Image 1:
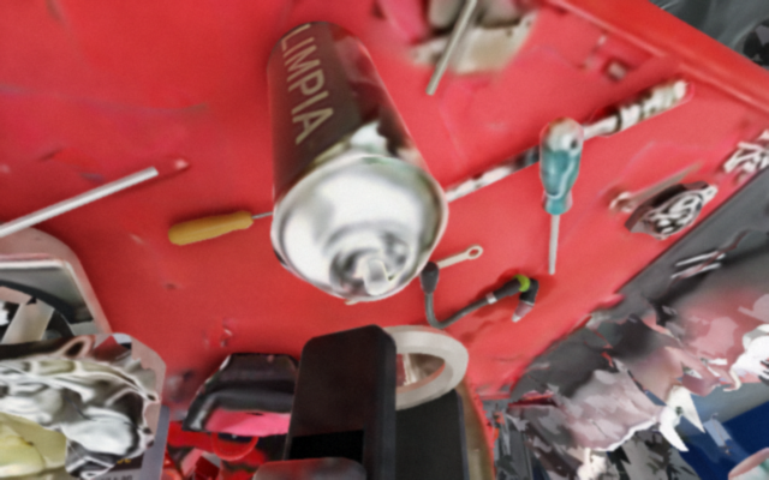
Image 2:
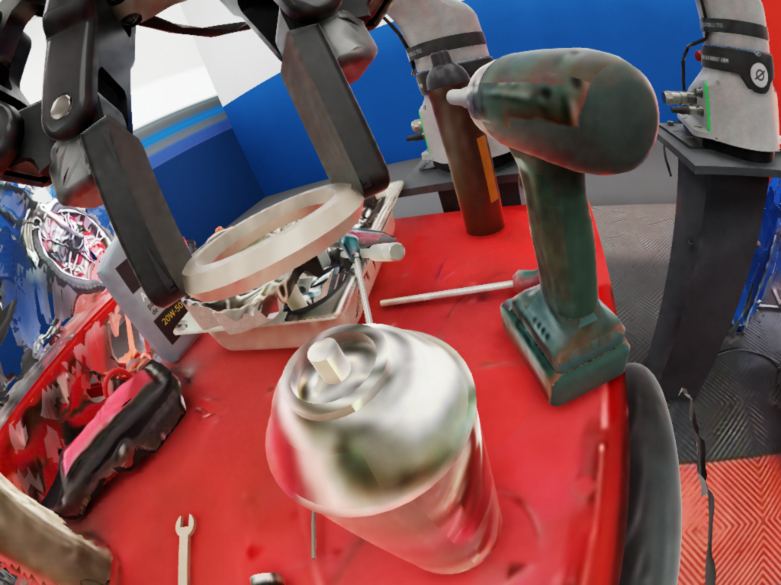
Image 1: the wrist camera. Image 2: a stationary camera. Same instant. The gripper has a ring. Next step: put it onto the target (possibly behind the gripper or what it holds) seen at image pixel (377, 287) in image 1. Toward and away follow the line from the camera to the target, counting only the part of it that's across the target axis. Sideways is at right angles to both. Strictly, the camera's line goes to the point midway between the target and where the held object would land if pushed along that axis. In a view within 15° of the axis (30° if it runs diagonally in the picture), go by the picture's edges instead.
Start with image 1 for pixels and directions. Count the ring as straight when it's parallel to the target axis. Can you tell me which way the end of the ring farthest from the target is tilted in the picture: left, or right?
Left
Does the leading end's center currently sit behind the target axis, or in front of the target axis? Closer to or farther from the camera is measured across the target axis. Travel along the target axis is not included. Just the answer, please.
In front
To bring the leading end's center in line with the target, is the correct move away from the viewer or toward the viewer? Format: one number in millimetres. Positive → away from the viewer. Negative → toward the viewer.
2.1
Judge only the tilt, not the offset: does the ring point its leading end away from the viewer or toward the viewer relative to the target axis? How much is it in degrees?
0°
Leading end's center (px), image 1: (390, 363)
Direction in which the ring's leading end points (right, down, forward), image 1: [-0.14, -0.71, 0.69]
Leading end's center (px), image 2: (275, 246)
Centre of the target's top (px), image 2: (321, 349)
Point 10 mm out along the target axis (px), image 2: (302, 319)
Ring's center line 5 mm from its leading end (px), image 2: (264, 225)
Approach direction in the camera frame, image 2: [0.32, 0.77, 0.55]
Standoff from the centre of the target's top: 27.6 mm
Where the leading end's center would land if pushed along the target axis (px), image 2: (329, 341)
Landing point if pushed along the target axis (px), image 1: (370, 285)
